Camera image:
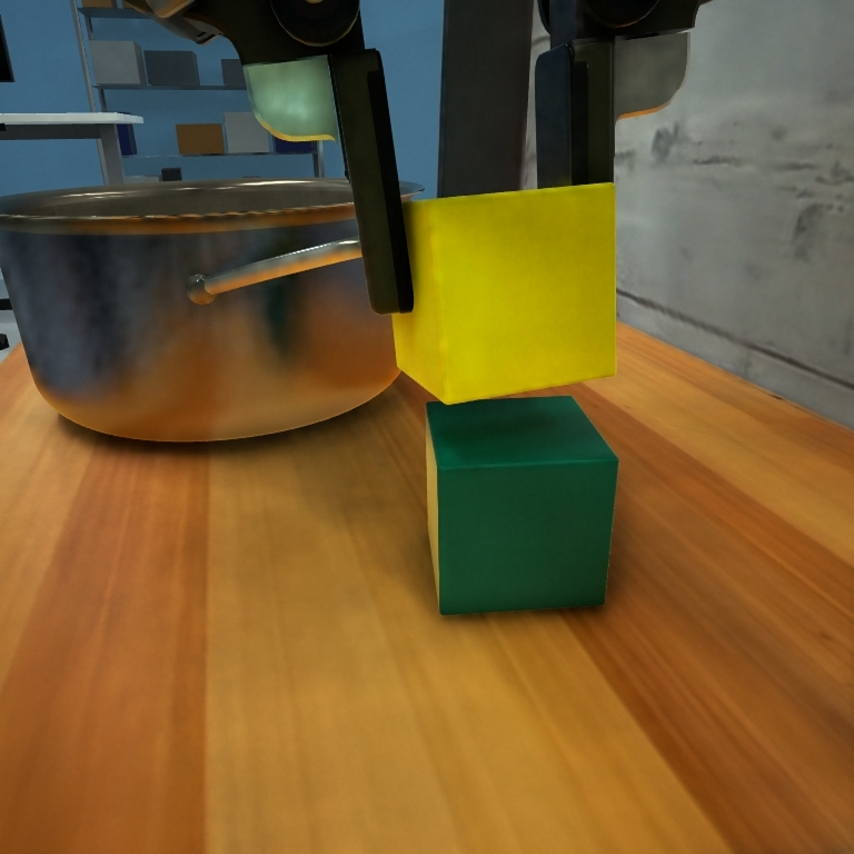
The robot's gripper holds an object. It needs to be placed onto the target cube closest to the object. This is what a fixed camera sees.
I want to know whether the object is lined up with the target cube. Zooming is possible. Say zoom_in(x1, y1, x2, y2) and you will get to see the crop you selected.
zoom_in(280, 110, 660, 490)
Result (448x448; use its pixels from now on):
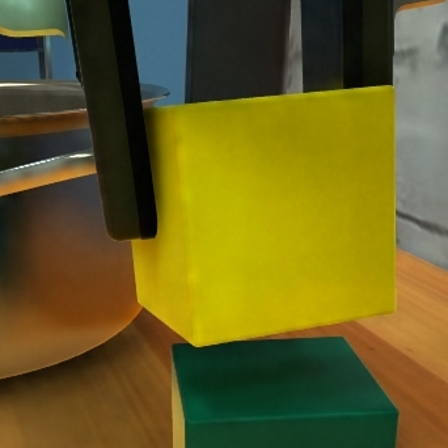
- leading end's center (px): (257, 308)
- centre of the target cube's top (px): (273, 372)
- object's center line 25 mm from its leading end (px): (246, 131)
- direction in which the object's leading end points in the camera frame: [0.09, 0.95, 0.31]
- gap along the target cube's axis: 10.0 mm
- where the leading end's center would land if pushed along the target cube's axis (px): (255, 371)
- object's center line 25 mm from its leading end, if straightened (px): (260, 131)

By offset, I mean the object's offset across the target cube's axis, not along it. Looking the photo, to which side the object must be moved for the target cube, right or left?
Right

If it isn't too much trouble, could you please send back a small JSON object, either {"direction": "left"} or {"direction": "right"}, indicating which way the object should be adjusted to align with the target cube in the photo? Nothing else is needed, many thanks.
{"direction": "right"}

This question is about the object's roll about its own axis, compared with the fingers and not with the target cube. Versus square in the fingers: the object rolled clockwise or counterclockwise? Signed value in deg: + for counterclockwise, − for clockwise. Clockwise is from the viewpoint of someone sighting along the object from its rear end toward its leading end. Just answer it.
11

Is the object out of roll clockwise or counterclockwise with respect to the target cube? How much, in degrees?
counterclockwise, 13 deg

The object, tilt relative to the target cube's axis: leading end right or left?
right

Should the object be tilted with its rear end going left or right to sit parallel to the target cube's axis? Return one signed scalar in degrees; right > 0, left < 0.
4

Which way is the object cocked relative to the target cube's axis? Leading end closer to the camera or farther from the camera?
closer
